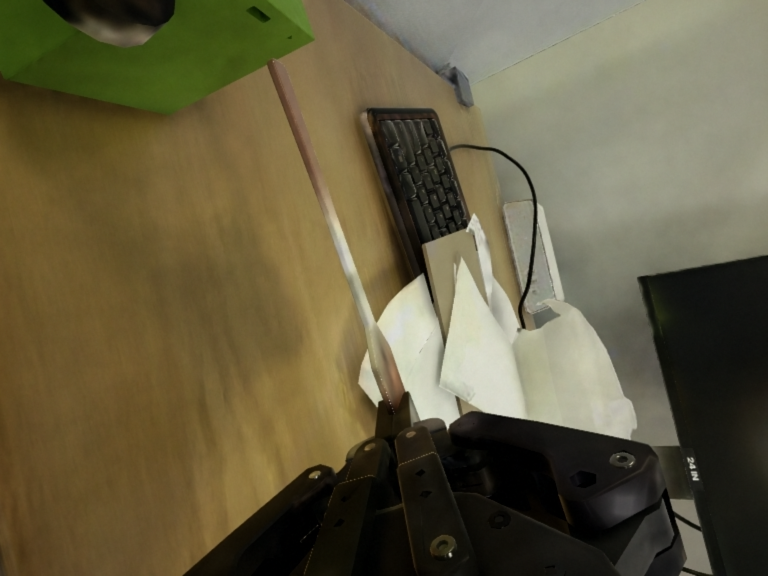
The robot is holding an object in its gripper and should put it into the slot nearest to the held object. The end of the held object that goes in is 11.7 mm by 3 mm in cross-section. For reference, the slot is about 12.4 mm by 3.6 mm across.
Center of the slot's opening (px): (258, 14)
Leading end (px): (275, 61)
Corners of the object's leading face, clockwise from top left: (264, 59), (271, 55), (285, 64), (278, 67)
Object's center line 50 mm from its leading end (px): (322, 194)
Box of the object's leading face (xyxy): [264, 55, 285, 67]
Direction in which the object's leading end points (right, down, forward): [-0.33, -0.93, -0.15]
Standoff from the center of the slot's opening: 14.9 mm
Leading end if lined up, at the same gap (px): (274, 57)
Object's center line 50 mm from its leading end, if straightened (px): (322, 194)
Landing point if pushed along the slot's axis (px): (259, 19)
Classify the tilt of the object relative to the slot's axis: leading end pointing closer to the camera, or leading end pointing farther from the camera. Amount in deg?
Closer, 0.6 deg
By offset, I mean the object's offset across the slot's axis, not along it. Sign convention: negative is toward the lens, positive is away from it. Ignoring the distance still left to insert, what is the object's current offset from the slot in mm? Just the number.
3.3
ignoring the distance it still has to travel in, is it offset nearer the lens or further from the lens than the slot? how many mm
further from the lens, 3.3 mm
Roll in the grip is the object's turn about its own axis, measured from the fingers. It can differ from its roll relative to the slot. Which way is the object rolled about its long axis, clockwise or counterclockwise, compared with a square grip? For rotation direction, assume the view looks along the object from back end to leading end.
Counterclockwise
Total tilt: 0.6 deg
